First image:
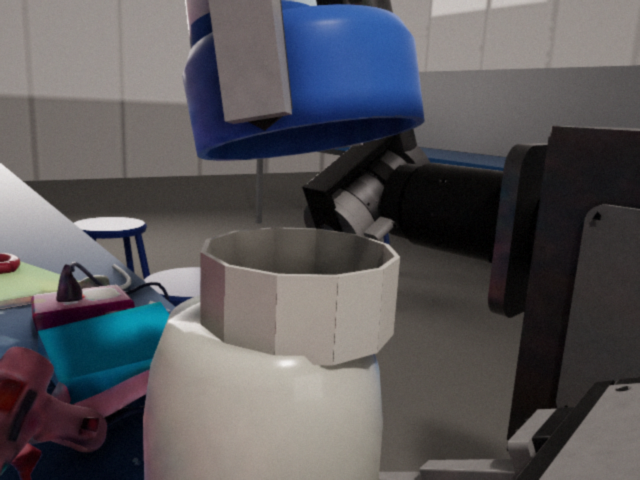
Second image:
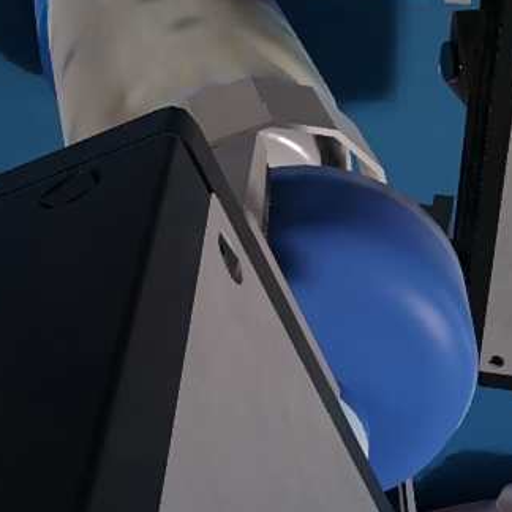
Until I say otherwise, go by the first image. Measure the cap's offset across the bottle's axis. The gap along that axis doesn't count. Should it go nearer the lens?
Yes

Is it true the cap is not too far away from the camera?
No

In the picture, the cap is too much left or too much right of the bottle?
Too much right

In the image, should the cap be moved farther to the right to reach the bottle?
No

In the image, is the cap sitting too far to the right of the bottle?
Yes

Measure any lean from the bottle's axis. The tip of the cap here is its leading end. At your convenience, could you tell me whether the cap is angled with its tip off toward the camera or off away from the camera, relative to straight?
Toward

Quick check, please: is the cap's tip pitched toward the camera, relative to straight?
Yes

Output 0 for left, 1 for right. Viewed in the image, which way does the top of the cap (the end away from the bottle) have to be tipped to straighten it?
1
